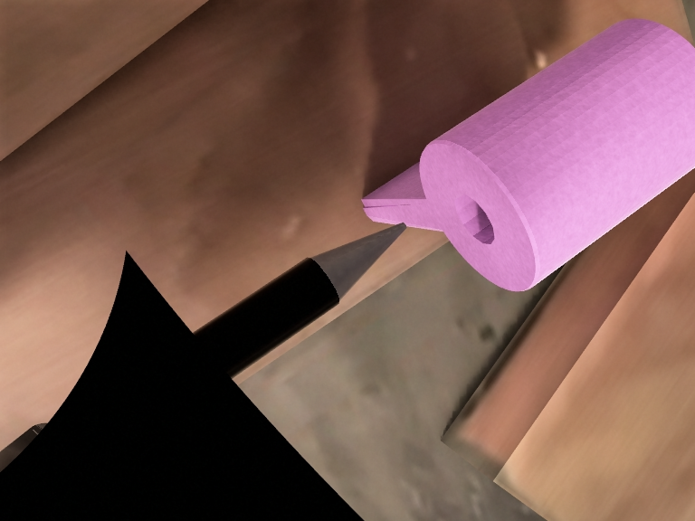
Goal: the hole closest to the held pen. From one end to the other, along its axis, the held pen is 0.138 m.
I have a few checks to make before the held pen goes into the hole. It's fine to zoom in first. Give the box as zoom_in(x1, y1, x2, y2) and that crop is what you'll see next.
zoom_in(270, 90, 580, 400)
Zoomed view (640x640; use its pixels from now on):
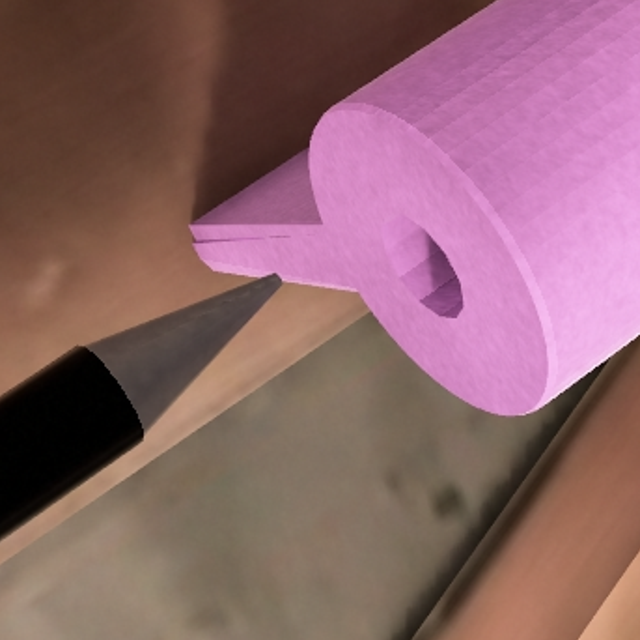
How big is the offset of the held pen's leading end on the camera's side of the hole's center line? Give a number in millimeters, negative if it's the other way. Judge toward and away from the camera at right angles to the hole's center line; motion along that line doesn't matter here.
+7.0
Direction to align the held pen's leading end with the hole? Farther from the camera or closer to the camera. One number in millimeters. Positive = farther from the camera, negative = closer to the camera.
+7.0
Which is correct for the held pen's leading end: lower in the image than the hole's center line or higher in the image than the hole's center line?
Higher
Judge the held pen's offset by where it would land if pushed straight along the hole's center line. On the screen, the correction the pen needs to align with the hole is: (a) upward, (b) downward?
(b) downward
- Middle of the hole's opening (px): [421, 266]
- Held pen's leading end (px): [278, 278]
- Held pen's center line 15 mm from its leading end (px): [97, 401]
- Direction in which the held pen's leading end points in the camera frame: [0.80, -0.54, 0.25]
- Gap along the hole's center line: 12.2 mm
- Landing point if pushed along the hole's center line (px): [416, 185]
